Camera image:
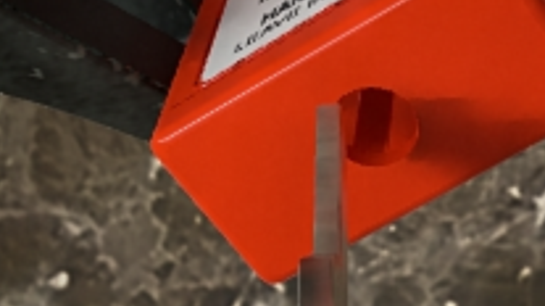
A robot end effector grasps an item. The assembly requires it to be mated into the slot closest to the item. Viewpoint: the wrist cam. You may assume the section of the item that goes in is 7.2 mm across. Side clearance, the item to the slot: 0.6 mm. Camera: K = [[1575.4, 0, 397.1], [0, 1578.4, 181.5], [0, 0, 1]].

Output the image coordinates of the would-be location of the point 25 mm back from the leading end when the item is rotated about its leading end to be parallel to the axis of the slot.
[304, 287]
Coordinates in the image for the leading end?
[332, 124]
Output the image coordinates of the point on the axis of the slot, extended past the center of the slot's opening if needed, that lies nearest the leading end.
[370, 146]
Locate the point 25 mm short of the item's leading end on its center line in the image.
[330, 285]
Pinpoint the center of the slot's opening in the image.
[373, 127]
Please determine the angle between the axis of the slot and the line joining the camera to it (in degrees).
30 degrees
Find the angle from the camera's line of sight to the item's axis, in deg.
29 degrees
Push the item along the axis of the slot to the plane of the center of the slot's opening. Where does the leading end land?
[335, 105]
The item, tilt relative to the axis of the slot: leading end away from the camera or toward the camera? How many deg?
Away, 1 degree
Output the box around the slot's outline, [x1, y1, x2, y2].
[328, 86, 419, 166]
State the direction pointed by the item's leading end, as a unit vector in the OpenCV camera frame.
[-0.03, -0.52, 0.86]
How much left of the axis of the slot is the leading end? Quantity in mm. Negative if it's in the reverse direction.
3.7
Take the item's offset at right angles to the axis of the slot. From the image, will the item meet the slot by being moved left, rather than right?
No
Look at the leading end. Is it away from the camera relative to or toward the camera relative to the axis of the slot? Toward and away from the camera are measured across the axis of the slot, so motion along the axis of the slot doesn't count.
Toward
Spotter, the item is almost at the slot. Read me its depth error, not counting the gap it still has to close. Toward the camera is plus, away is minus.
+1.6 mm
